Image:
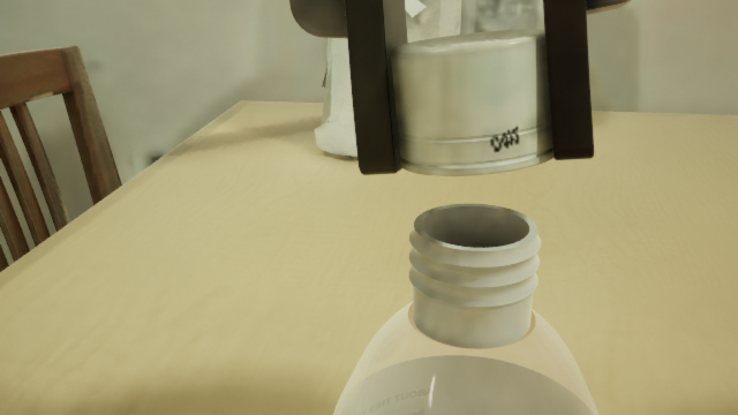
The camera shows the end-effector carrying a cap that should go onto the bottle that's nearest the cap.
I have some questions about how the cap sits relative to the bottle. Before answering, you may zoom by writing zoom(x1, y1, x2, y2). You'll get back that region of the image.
zoom(340, 10, 640, 310)
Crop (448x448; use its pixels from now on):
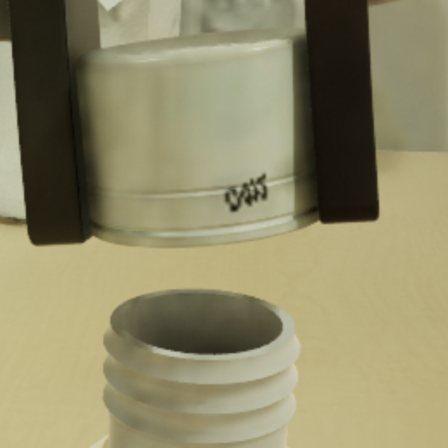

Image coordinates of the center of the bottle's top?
[201, 321]

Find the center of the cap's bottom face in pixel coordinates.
[207, 218]

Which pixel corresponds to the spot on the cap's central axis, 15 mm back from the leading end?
[198, 106]

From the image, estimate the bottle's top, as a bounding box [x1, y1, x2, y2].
[109, 288, 296, 360]

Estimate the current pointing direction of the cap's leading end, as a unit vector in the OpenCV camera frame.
[0.12, 0.95, 0.27]

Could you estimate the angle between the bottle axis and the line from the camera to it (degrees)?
67

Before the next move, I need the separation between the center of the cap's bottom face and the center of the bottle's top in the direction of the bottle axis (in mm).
13.7

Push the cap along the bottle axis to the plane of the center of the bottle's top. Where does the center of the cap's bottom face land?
[202, 312]

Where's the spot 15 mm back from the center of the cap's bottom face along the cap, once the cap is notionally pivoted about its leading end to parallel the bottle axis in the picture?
[212, 107]

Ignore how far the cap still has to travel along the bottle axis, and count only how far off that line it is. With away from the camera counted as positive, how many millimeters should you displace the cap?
-3.3 mm

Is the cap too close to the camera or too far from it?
Too far

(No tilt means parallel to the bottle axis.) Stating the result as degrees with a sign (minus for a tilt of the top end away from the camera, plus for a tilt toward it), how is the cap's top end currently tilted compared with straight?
-4°

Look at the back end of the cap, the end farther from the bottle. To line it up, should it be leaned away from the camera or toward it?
Toward it
